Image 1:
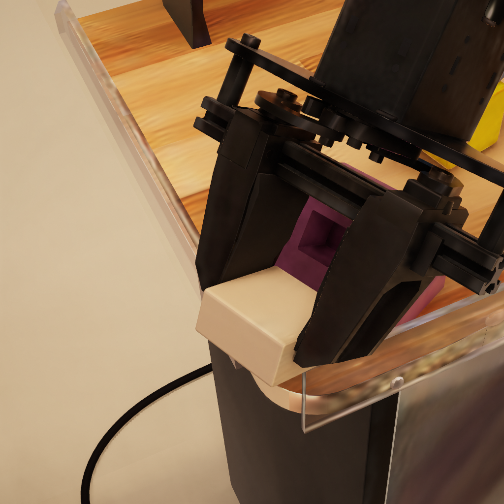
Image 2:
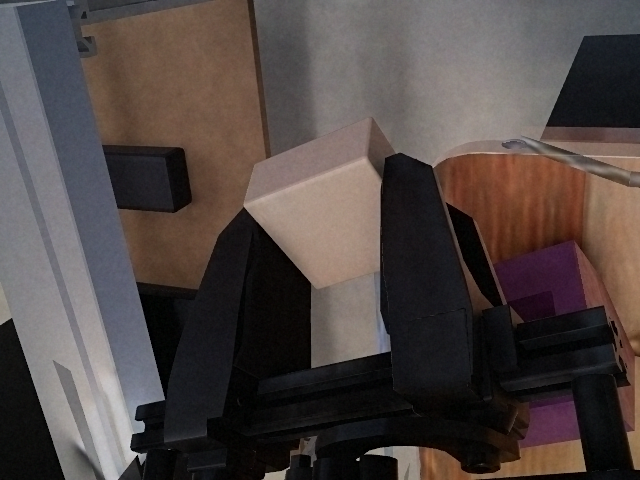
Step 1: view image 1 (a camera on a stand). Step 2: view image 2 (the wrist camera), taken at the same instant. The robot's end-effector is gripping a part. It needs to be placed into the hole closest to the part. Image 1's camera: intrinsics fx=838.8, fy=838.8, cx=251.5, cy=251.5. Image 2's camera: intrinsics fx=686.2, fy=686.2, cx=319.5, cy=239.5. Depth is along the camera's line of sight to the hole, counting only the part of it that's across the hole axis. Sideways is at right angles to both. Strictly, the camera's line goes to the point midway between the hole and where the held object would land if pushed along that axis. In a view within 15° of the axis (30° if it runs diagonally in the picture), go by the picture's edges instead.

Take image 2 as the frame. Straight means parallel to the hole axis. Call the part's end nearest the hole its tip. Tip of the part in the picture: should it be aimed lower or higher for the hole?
higher
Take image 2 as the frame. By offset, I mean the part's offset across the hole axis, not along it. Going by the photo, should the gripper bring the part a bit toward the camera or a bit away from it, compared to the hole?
A bit toward the camera, 15 mm.
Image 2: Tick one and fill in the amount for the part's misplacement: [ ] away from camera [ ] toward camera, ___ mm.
Away from camera, 15 mm
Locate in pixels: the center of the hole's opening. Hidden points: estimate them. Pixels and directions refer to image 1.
(340, 250)
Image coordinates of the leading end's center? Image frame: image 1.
(308, 308)
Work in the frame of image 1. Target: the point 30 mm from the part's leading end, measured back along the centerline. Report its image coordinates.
(238, 336)
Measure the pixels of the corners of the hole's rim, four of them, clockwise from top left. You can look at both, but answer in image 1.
(312, 209), (387, 251), (369, 292), (297, 248)
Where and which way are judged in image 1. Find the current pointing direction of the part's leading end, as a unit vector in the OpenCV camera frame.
[0.67, -0.19, 0.72]
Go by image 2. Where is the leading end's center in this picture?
(375, 252)
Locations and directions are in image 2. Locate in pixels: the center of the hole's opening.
(495, 332)
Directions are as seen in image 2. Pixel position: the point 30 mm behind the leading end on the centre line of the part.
(306, 163)
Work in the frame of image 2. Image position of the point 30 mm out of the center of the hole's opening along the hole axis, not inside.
(437, 276)
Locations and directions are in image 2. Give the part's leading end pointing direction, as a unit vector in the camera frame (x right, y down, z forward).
[0.52, 0.62, 0.58]
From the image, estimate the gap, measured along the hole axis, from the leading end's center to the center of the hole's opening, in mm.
34 mm
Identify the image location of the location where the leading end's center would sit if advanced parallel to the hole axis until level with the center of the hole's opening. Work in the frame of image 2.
(444, 314)
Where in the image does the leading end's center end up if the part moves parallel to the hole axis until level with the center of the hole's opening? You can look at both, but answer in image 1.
(363, 293)
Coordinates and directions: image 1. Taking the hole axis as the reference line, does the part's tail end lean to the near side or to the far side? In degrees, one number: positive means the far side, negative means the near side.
8
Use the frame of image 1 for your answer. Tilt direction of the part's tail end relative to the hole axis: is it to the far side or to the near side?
Far side
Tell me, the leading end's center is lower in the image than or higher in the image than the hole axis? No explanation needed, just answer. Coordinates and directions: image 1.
Lower
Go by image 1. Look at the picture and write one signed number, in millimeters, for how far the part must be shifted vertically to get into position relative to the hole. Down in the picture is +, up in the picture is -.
-16 mm
